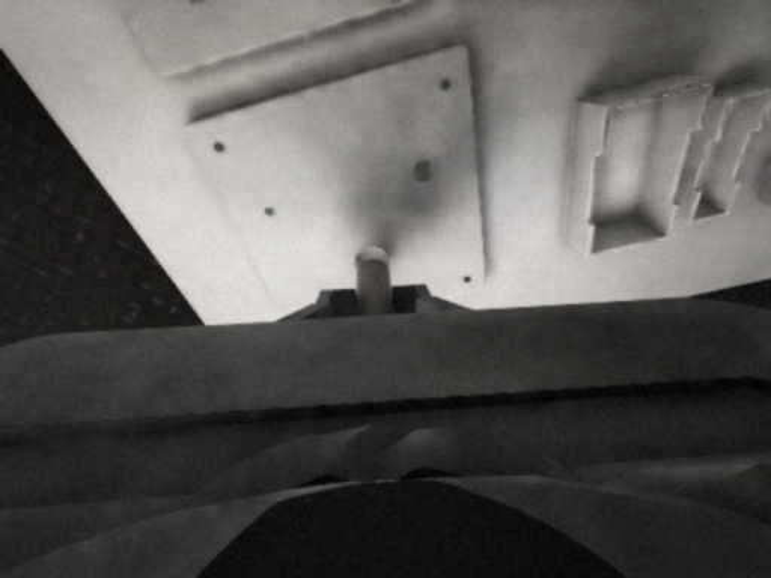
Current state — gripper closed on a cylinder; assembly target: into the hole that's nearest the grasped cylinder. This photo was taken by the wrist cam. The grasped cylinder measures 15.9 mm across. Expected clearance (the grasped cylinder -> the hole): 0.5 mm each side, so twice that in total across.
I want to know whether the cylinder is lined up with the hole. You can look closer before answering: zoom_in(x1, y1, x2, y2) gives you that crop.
zoom_in(310, 200, 470, 360)
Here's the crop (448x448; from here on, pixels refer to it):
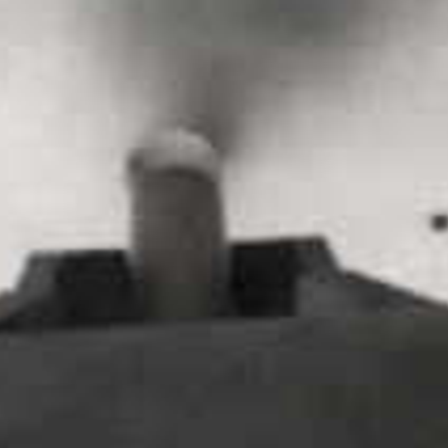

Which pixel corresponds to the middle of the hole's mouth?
(174, 175)

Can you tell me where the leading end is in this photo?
(176, 202)

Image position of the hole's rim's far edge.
(177, 216)

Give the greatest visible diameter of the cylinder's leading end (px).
92 px

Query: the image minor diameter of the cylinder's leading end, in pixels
76 px

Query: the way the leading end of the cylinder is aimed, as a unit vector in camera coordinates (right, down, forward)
[-0.06, -0.60, 0.80]

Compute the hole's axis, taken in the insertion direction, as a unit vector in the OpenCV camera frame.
[-0.07, -0.57, 0.82]

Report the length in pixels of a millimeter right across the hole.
5.7

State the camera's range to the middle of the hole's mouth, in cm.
16.6 cm

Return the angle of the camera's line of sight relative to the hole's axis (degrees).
30°

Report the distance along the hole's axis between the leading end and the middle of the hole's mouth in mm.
6.7 mm

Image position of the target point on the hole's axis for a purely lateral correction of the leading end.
(175, 194)

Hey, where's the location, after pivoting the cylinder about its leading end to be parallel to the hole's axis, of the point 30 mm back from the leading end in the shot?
(184, 310)

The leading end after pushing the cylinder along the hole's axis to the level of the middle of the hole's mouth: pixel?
(174, 182)

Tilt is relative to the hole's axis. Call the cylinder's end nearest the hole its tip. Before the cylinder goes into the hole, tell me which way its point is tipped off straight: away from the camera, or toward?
Toward

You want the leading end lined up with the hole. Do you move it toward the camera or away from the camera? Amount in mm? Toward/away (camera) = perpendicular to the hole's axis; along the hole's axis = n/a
toward, 1.6 mm

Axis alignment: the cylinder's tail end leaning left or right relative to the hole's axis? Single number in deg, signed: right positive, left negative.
-1
